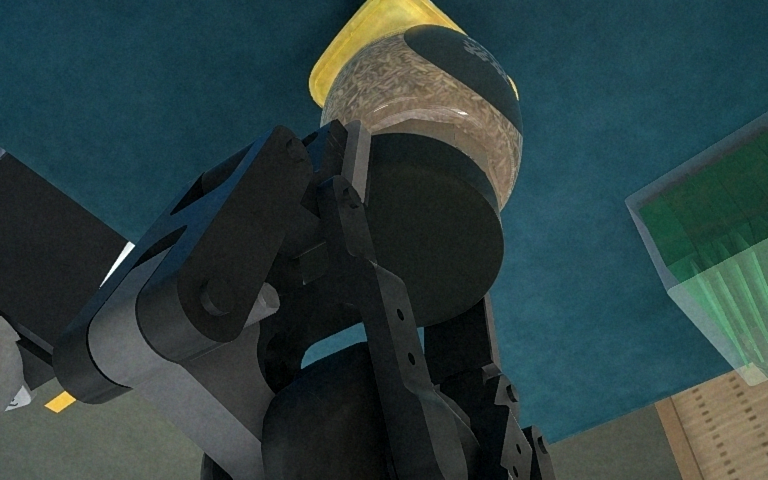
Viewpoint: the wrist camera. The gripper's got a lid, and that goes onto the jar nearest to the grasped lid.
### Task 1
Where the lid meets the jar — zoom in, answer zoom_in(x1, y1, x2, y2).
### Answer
zoom_in(210, 20, 560, 370)
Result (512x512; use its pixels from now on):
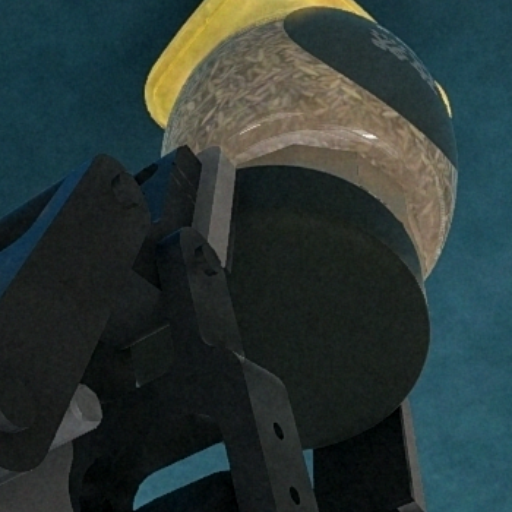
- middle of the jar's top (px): (307, 281)
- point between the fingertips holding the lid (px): (279, 304)
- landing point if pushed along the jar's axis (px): (278, 248)
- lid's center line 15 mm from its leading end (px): (274, 332)
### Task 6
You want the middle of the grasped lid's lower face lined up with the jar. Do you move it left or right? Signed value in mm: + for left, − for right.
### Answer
-7.2
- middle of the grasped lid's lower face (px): (276, 289)
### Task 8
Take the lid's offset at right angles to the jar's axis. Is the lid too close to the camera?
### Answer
Yes.
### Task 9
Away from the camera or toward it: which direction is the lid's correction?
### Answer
Away from the camera.
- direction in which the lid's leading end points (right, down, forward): [0.05, -0.62, 0.79]
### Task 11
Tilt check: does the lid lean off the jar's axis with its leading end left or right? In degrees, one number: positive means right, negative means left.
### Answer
0
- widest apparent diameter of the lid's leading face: 288 px
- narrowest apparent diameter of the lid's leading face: 232 px
